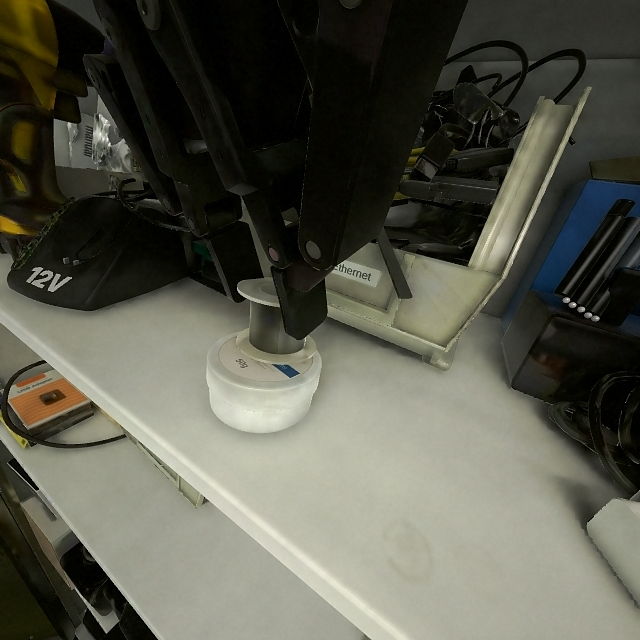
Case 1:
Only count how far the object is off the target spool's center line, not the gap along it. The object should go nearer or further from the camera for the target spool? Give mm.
Nearer, 8.9 mm.
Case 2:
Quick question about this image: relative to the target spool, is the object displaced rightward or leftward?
It's displaced rightward.
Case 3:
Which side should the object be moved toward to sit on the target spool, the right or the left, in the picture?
left
